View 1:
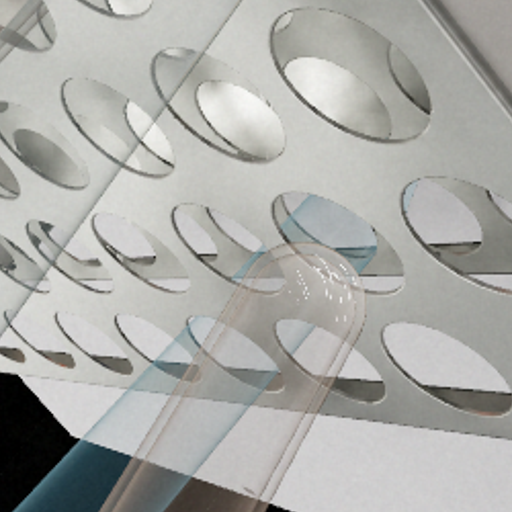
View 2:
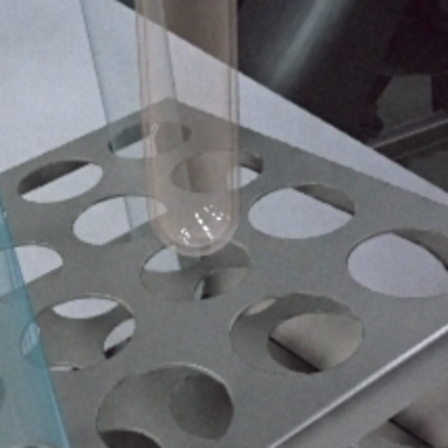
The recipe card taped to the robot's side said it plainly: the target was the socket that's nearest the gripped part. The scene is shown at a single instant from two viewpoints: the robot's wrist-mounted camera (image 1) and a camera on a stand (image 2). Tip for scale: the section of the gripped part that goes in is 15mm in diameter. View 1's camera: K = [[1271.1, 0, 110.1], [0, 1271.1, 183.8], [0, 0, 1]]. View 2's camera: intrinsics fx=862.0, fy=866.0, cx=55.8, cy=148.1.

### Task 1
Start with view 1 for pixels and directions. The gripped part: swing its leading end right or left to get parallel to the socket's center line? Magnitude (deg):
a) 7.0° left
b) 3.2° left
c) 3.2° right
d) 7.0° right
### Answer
c
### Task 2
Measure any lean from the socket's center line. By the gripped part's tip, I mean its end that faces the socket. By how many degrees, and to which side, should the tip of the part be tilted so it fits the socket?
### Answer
3.2° to the right
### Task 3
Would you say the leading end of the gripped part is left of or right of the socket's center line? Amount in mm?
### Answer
right, 0.1 mm
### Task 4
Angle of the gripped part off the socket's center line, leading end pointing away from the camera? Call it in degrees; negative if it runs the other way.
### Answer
7.7
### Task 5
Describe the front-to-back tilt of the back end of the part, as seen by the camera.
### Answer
Leaning toward the camera
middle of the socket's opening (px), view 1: (336, 244)
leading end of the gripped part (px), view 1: (328, 259)
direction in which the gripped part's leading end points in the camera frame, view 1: [0.50, -0.69, 0.52]
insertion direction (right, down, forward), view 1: [0.57, -0.72, 0.40]
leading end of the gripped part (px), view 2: (195, 251)
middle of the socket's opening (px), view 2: (195, 267)
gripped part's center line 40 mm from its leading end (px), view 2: (185, 11)
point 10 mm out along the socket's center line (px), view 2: (186, 215)
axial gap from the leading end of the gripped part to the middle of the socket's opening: 2.7 mm
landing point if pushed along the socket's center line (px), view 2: (197, 264)
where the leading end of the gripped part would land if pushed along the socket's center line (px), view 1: (339, 243)
